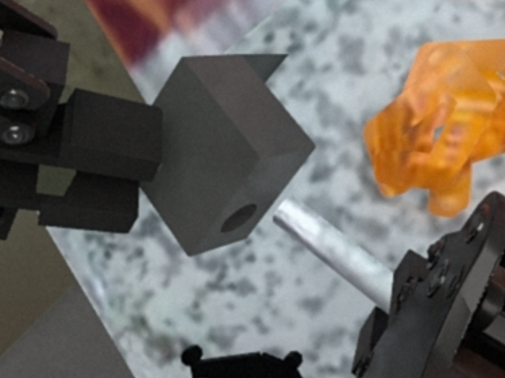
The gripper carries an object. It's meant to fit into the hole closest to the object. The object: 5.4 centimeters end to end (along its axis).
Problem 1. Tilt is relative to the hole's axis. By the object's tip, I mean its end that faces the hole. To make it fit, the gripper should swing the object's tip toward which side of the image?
Right

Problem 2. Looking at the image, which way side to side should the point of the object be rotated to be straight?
Right

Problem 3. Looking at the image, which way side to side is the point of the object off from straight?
Left

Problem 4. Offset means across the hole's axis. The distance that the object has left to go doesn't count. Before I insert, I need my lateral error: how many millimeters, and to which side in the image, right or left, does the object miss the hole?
10 mm, right

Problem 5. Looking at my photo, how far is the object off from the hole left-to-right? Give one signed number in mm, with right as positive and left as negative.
+10 mm
